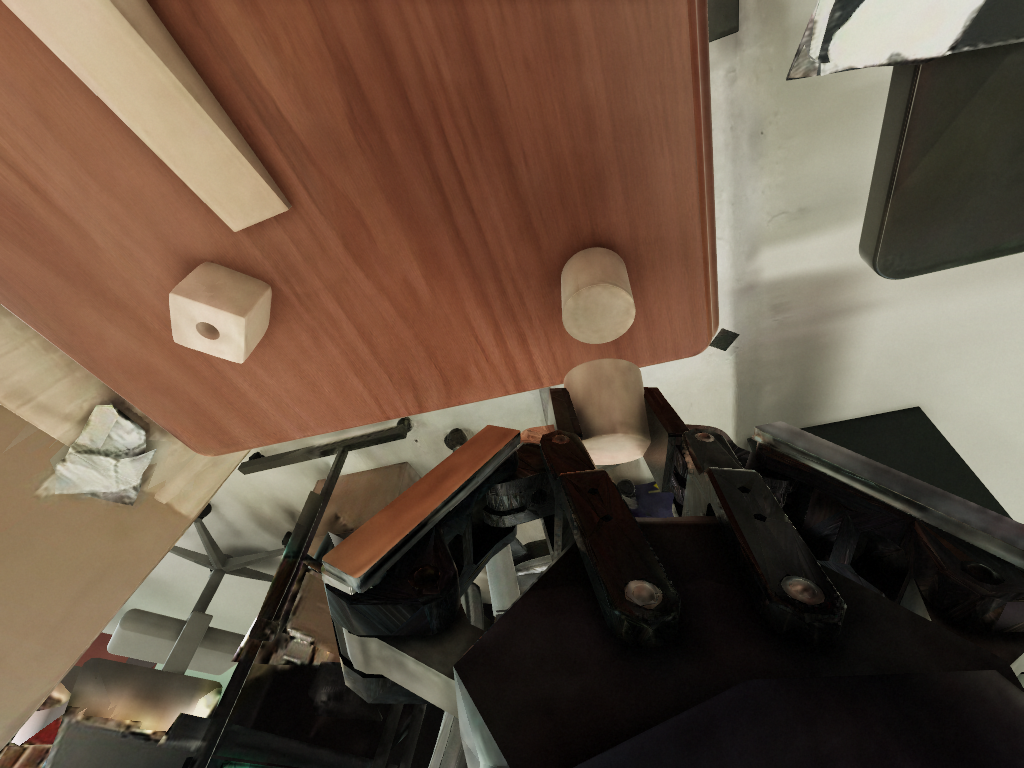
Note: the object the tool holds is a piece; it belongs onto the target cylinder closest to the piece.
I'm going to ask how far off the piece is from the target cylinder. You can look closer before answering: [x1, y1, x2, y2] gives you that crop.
[490, 230, 730, 470]
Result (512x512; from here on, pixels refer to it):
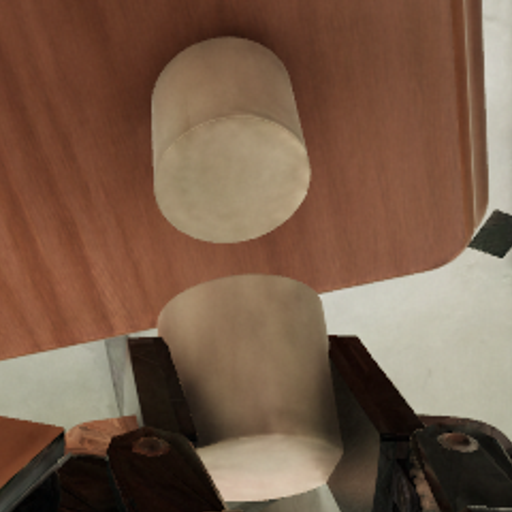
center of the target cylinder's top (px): [231, 184]
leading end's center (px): [238, 317]
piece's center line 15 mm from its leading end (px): [248, 393]
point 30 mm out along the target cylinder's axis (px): [247, 290]
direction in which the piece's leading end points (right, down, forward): [-0.01, -0.86, 0.50]
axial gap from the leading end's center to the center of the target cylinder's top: 23 mm
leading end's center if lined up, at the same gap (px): [243, 264]
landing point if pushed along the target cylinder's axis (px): [227, 236]
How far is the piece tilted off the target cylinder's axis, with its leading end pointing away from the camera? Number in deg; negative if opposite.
-17
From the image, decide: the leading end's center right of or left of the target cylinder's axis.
left
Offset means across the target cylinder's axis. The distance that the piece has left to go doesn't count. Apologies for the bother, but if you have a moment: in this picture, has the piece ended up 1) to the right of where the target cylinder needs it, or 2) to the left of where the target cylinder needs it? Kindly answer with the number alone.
2
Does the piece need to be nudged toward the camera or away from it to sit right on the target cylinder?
Toward it
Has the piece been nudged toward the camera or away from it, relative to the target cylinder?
Away from it
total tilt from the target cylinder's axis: 17°
